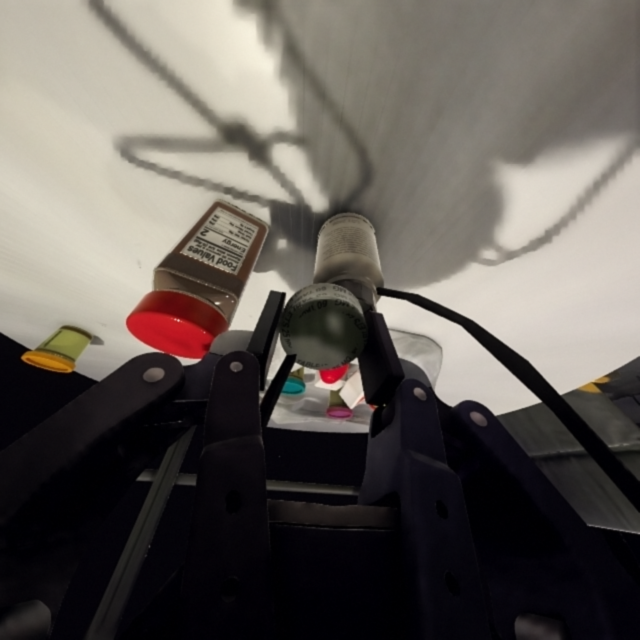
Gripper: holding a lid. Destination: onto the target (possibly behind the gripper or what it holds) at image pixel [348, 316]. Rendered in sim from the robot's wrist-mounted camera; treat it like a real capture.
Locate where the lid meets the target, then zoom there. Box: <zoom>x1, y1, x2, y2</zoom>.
<zoom>220, 220, 410, 410</zoom>
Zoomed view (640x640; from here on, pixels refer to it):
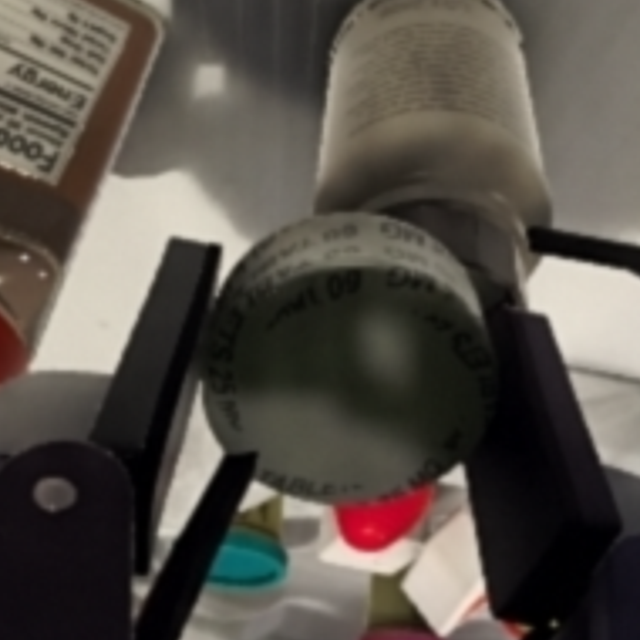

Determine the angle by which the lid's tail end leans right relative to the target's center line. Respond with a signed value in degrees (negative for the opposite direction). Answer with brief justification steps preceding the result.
Leading end at [346, 339]
10 mm back along its center line: [349, 378]
If it were straight, that would be at [342, 396]
The difference has a component of 7.5 px right
At about 7.33 px/mm, that's 7.5 / 7.33 = 1.0 mm
Its tail end leans asin(1.0 / 10) = 6° that way, so its leading end points left
=> 6

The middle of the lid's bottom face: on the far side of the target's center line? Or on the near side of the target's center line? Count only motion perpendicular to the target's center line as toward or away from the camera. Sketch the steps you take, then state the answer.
Leading end at [346, 339], target at [431, 324]
Gap along the axis ≈ 15.6 mm
Pushed straight on, it lands at [351, 262]
Its miss has a component of 60.5 px to the near side
Scale that way ≈ 3.95 px/mm
Offset = 60.5 / 3.95 = 15.3 mm
=> Near side

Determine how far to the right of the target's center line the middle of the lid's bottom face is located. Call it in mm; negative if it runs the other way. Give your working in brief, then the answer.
Leading end at [346, 339], target at [431, 324]
Gap along the axis ≈ 15.6 mm
Pushed straight on, it lands at [351, 262]
Its miss has a component of 80.7 px left
Scale that way ≈ 5.97 px/mm
Offset = 80.7 / 5.97 = 13.5 mm
=> -13.5

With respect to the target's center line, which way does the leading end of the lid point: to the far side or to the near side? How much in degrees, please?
21 degrees to the far side

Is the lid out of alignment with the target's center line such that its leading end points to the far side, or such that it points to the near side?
Far side

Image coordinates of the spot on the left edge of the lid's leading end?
[211, 344]

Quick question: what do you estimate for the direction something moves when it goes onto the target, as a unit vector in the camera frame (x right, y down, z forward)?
[0.06, -0.79, 0.61]

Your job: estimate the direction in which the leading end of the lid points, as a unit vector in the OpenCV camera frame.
[-0.03, -0.52, 0.85]

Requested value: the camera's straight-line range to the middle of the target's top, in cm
12.5 cm

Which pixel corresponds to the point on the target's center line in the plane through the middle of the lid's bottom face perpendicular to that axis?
[433, 399]
